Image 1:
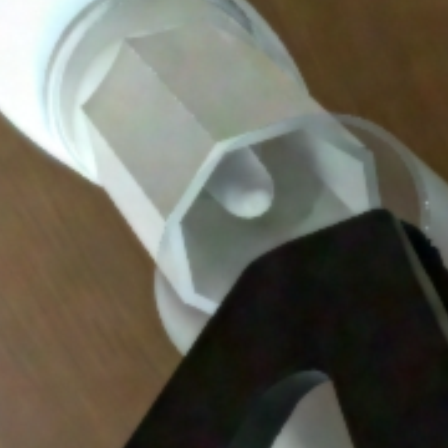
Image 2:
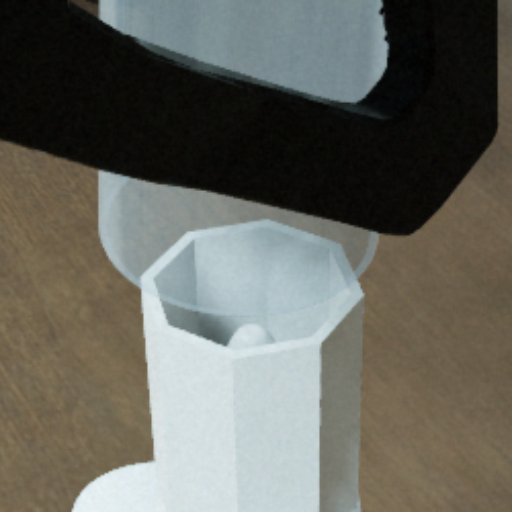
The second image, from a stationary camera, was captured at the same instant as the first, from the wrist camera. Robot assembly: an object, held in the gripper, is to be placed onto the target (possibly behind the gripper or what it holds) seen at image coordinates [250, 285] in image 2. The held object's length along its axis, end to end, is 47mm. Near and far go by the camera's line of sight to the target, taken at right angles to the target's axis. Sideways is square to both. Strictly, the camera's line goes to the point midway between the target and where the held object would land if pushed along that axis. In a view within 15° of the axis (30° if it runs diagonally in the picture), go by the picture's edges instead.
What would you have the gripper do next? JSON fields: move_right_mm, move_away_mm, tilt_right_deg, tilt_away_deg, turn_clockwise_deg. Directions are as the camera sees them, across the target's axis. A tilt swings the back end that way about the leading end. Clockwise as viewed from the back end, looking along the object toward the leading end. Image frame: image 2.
{"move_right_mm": 1.2, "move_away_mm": -1.0, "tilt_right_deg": -4, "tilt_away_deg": 2, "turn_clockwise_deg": 0}
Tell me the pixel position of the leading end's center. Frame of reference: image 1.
(296, 251)
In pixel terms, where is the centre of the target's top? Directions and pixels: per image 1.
(278, 227)
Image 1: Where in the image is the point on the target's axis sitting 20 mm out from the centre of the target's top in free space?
(351, 309)
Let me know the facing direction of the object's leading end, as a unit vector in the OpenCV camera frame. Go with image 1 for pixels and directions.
[-0.46, -0.40, 0.80]
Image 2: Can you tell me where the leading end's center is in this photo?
(238, 224)
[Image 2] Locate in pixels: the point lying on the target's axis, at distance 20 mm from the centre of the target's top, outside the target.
(247, 139)
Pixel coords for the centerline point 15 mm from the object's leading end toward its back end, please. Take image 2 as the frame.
(244, 113)
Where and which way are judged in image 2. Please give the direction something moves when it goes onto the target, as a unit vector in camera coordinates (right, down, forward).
[0.04, 0.73, 0.69]
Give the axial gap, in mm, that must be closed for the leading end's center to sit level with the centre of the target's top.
8.0 mm
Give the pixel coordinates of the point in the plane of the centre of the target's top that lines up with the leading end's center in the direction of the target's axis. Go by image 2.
(240, 280)
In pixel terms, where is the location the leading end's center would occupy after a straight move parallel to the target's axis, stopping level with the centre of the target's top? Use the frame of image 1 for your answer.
(268, 220)
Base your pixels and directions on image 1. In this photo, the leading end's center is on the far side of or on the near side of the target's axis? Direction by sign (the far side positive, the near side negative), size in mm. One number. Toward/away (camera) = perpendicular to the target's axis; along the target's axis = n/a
-1.5
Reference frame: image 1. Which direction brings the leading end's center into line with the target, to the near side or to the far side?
far side
